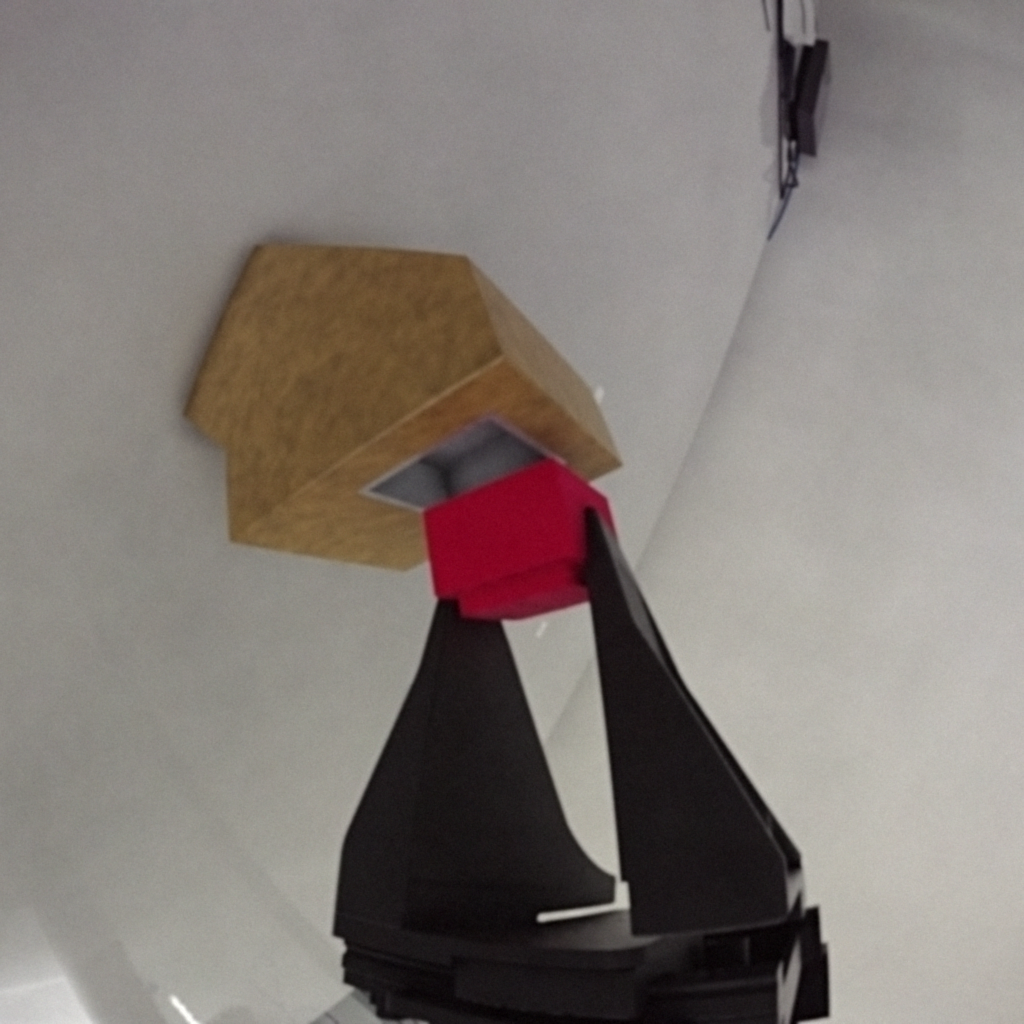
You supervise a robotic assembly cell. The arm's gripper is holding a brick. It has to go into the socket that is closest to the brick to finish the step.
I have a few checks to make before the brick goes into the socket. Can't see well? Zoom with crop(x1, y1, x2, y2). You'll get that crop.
crop(180, 220, 690, 730)
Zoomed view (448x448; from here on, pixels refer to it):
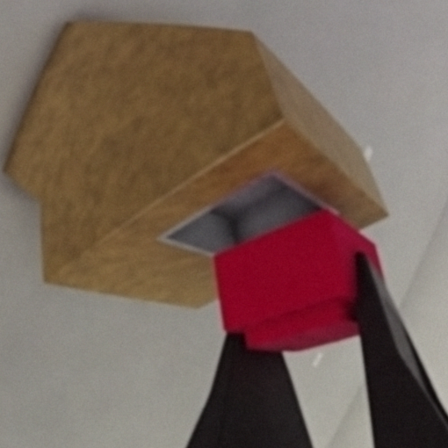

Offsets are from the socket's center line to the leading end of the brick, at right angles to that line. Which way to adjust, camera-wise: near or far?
Near.

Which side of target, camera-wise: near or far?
Far.

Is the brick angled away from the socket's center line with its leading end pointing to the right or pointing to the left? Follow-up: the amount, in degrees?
5.8° right

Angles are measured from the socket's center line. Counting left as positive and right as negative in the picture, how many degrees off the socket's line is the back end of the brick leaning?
5.8°

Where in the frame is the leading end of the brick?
[299, 249]

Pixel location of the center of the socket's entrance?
[252, 224]

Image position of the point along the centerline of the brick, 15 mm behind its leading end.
[310, 304]

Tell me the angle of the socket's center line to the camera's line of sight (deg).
64.0

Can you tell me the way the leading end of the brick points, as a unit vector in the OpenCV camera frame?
[-0.18, -0.92, 0.34]

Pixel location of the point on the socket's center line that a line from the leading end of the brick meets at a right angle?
[261, 257]

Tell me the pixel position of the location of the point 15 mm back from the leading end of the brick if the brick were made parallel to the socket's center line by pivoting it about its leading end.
[316, 302]

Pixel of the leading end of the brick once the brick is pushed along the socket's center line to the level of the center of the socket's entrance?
[289, 217]
